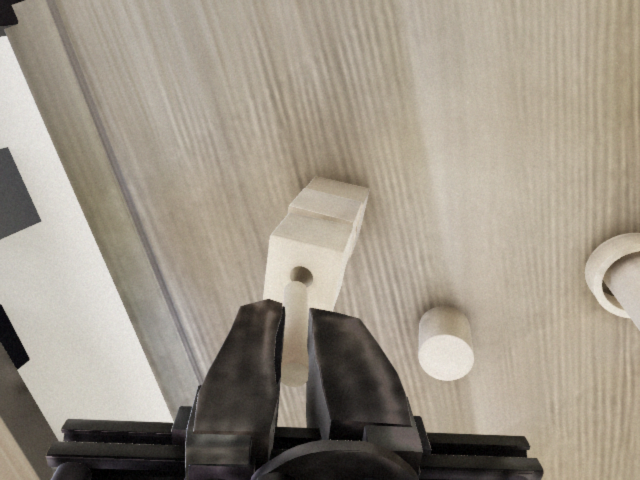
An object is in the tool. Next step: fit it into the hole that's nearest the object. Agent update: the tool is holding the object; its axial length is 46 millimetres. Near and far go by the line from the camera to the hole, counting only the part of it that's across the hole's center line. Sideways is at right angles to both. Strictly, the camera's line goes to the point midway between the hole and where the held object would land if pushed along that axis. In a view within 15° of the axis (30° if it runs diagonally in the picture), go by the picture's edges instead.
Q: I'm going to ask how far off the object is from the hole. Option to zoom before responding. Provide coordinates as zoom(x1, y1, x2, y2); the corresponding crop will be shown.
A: zoom(240, 250, 340, 350)
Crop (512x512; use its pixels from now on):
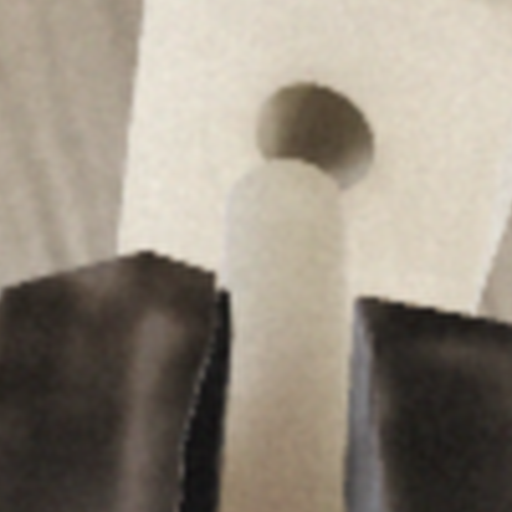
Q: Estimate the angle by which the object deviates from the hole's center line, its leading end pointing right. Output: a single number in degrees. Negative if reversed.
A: -13
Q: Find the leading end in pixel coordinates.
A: (285, 209)
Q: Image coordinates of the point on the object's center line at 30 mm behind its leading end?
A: (280, 459)
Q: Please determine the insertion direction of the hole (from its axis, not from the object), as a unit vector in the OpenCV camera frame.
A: [0.21, -0.39, 0.90]
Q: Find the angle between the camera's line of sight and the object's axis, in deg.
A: 30 deg
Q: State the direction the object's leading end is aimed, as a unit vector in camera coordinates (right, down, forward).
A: [-0.04, -0.40, 0.92]
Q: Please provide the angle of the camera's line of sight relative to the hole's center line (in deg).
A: 31 deg
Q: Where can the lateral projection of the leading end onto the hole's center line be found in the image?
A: (275, 211)
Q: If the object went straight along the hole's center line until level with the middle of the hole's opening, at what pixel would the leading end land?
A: (323, 137)
